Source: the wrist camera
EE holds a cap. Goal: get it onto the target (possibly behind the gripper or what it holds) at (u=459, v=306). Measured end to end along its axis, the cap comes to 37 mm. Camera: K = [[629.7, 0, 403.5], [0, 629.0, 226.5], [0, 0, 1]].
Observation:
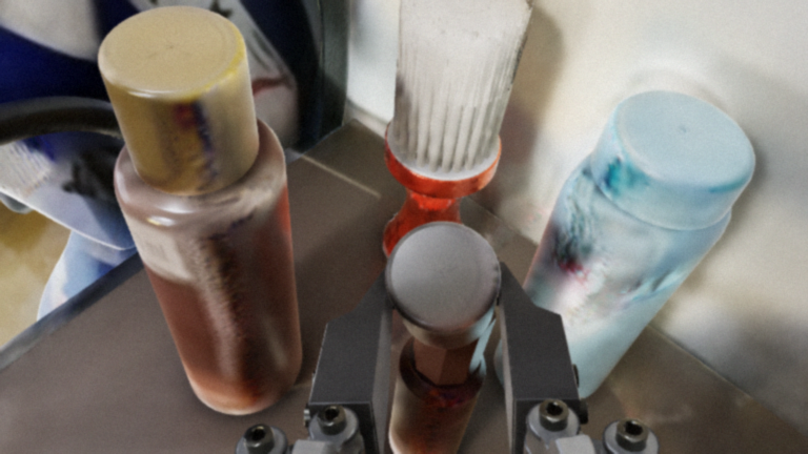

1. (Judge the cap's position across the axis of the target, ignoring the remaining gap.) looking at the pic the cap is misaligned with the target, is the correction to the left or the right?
to the right
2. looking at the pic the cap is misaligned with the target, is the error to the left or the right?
to the left
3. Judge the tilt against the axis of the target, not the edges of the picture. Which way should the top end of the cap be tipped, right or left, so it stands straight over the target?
It should be tipped right.
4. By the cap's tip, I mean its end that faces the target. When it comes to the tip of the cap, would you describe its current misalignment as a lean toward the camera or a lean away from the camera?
Away
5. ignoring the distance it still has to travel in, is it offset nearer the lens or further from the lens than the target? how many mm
nearer the lens, 3.4 mm
